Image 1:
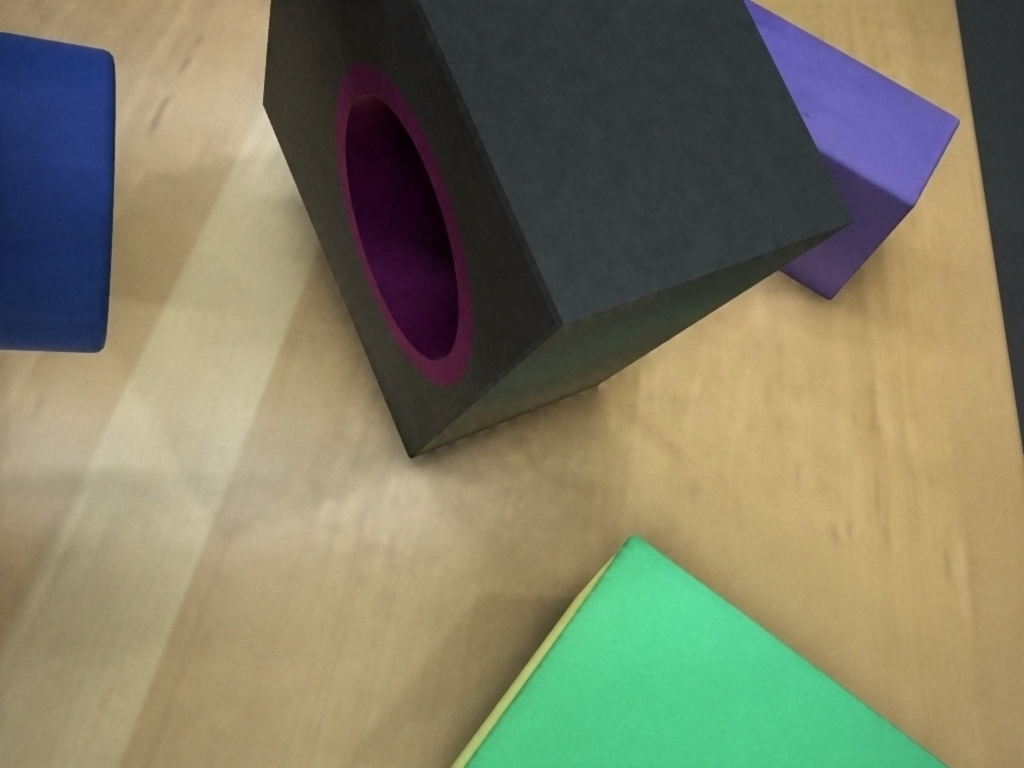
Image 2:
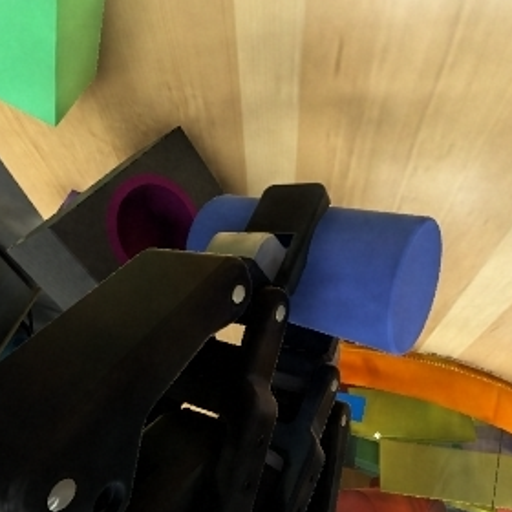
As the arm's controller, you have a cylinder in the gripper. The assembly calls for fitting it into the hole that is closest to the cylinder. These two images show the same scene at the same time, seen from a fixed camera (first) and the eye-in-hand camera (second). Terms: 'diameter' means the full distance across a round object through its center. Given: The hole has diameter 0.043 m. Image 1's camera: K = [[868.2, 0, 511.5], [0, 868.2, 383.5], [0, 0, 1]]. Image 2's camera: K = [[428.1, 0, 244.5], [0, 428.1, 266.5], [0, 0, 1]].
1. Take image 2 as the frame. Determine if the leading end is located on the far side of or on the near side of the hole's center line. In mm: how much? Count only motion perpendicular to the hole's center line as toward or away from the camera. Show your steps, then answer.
Image 2: leading end at (221, 246), hole at (159, 230)
Image 1: leading end at (109, 206), hole at (397, 233)
Let g be the gap along the axis, d the offset away from image 2's camera, and s the offset downward in image 2
s ≈ 14.2 mm
In image 2 it looks 19.8 mm out along the axis: 0.6 g + 0.8 d - 0.05 s = 19.8
In image 1 it looks 36.1 mm out along the axis: 0.95 g + 0.31 d - 0.02 s = 36.1
Solving: g = 39.6 mm, d = -4.1 mm
Final answer: 4.1 mm to the near side
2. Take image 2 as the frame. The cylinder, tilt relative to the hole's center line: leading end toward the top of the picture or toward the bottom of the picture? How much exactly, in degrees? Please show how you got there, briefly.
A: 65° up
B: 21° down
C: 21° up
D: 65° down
Leading end at (221, 246)
50 mm back along its center line: (338, 273)
If it were straight, that would be at (332, 216)
The difference has a component of 57.1 px toward the bottom of the picture
At about 3.22 px/mm, that's 57.1 / 3.22 = 17.7 mm
Its back end leans asin(17.7 / 50) = 21° that way, so its leading end points toward the top of the picture
Final answer: C
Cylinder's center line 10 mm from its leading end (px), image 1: (24, 197)
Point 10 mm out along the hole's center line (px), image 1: (339, 250)
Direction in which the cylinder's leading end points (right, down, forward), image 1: [0.89, 0.03, 0.45]
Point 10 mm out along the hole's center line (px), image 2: (172, 225)
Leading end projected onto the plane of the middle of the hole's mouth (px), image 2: (161, 262)
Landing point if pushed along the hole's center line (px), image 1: (381, 142)
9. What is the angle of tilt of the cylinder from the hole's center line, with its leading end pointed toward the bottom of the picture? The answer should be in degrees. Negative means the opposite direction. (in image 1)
21
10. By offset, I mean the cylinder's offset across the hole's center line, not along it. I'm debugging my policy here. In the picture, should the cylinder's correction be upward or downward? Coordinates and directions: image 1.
Downward
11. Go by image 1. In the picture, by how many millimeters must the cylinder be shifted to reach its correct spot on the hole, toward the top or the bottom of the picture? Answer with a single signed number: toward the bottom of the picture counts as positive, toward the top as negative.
+14.1 mm
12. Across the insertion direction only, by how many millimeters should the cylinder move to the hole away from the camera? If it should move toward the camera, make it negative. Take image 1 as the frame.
+4.7 mm
